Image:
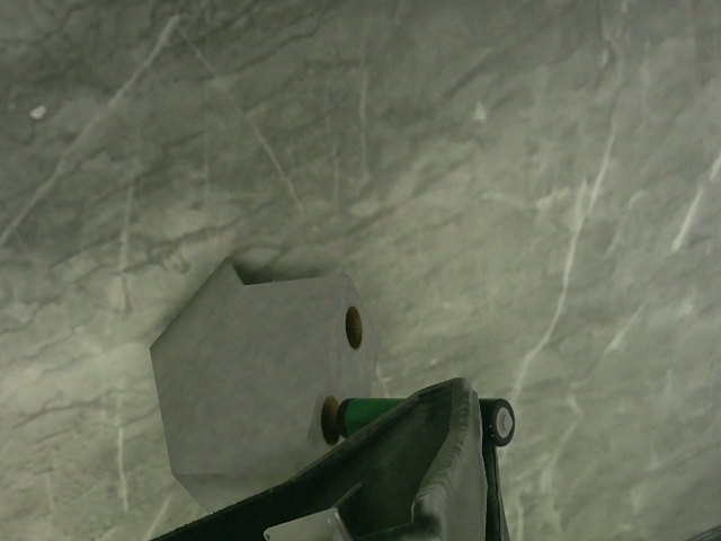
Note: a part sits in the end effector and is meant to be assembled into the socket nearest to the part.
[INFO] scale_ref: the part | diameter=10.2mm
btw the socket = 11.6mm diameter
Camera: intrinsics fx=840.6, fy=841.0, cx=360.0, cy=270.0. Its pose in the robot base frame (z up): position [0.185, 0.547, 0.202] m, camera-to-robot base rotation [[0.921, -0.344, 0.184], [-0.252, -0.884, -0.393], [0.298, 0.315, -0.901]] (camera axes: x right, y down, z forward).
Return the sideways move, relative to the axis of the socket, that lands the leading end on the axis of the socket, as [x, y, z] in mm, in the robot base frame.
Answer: [0.0, -0.6, 0.0]
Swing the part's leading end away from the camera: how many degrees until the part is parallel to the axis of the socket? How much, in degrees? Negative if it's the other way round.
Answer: -17.4
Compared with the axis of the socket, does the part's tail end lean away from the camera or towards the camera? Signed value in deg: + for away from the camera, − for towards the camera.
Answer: -17.4
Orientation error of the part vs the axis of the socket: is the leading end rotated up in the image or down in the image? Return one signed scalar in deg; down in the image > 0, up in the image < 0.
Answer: -2.8
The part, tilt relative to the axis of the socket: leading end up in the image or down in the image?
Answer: Up
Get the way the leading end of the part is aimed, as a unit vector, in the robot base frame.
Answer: [-0.63, -0.13, -0.77]
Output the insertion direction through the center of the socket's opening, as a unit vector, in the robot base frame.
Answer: [-0.82, 0.00, -0.57]
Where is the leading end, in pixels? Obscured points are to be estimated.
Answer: x=347, y=418
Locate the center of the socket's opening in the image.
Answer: x=331, y=421
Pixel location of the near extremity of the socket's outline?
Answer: x=321, y=422
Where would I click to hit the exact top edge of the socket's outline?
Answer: x=330, y=397
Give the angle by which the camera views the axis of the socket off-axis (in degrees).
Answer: 66.0
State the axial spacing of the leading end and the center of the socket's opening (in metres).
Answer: 0.0045
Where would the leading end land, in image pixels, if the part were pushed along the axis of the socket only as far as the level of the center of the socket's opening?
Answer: x=330, y=419
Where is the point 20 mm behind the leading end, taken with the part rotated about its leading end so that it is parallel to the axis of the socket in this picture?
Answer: x=426, y=415
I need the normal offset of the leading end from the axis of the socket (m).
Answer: 0.0006
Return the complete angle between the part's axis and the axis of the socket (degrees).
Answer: 17.7
